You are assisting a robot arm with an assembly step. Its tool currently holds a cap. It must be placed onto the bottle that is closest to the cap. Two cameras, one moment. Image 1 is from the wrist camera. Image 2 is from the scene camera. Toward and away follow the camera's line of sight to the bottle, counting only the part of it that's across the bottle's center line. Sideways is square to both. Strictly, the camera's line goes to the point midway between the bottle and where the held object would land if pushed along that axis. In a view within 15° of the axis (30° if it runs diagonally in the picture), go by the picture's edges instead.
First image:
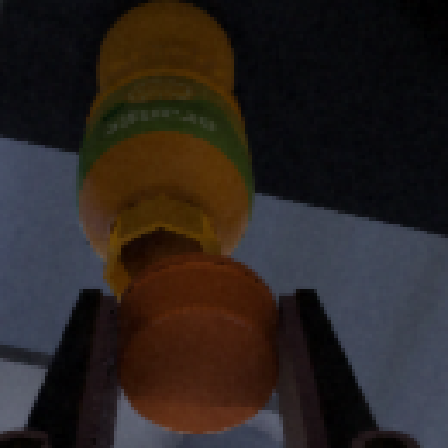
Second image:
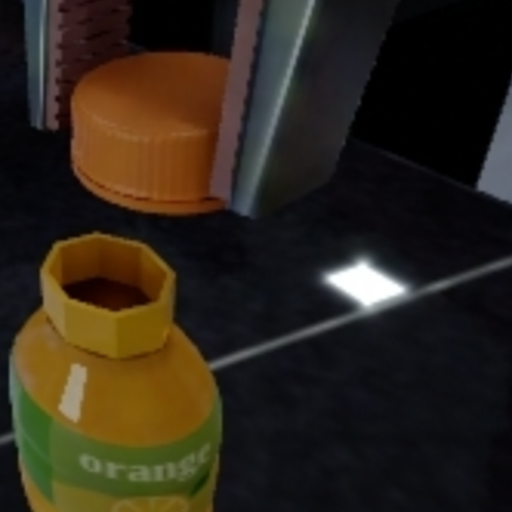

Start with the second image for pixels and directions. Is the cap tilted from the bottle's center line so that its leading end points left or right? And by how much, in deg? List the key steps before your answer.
Leading end at (163, 159)
10 mm back along its center line: (162, 119)
If it were straight, that would be at (164, 118)
The difference has a component of 2.4 px left
At about 6.31 px/mm, that's 2.4 / 6.31 = 0.4 mm
Its tail end leans asin(0.4 / 10) = 2° that way, so its leading end points right
=> right, 2°

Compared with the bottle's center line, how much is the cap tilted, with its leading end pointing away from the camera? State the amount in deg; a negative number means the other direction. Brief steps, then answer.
Leading end at (163, 159)
10 mm back along its center line: (162, 119)
If it were straight, that would be at (164, 118)
The difference has a component of 1.3 px closer to the camera
At about 2.79 px/mm, that's 1.3 / 2.79 = 0.5 mm
Its tail end leans asin(0.5 / 10) = 3° that way, so its leading end points farther from the camera
=> 3
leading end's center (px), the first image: (197, 321)
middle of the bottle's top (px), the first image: (162, 274)
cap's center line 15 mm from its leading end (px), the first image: (198, 369)
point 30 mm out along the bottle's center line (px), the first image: (161, 347)
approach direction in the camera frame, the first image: [0.00, -0.52, 0.85]
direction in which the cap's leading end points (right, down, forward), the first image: [0.00, -0.57, 0.82]
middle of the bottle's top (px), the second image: (105, 272)
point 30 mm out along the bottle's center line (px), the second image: (103, 169)
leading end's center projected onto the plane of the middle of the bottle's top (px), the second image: (158, 273)
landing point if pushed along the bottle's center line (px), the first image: (194, 245)

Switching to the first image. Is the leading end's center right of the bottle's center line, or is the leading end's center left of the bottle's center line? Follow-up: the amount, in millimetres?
right, 7.2 mm

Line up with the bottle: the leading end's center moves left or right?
left
